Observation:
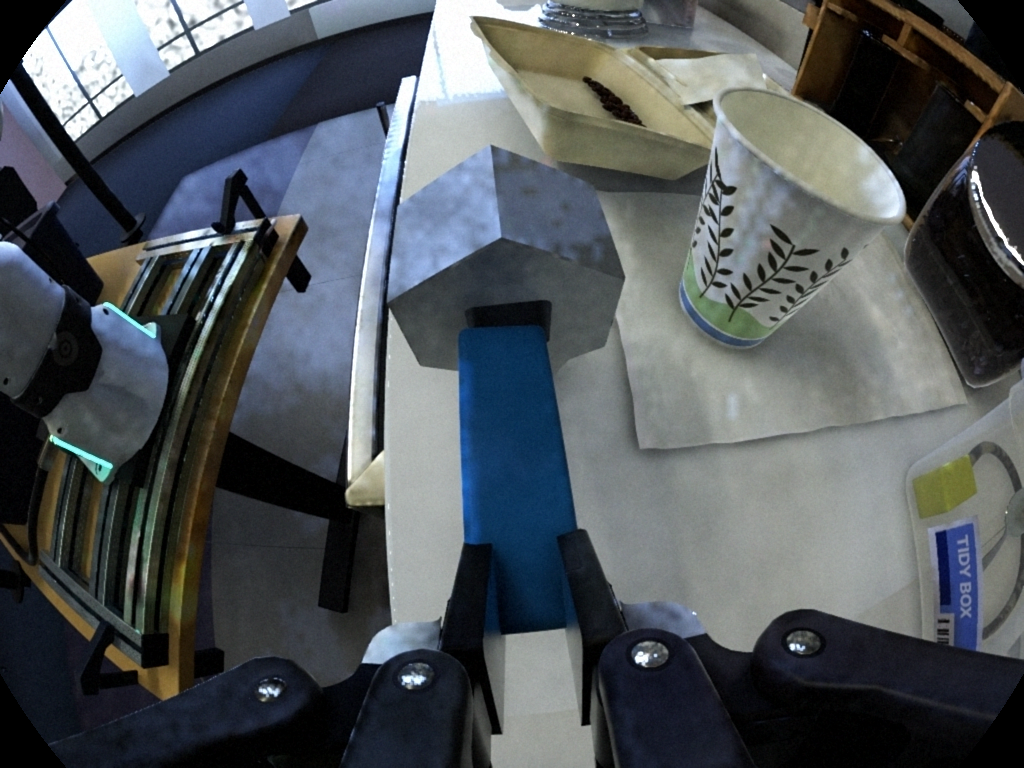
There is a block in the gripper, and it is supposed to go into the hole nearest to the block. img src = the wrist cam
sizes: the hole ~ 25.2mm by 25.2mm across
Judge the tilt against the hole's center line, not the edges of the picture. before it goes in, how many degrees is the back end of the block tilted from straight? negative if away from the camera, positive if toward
+10°
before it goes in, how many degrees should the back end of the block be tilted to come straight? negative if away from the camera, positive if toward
-10°
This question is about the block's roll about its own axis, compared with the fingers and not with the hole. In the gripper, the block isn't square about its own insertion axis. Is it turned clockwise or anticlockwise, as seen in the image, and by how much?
clockwise, 6°
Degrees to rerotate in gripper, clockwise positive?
-6°
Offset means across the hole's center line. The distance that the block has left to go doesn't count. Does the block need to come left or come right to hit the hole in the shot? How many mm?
Right, 3.6 mm
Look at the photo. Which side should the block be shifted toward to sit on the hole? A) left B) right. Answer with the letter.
B
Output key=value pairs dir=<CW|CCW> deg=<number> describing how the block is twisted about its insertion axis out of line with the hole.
dir=CW deg=6
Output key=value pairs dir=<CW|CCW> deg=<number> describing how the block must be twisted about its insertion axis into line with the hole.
dir=CCW deg=6
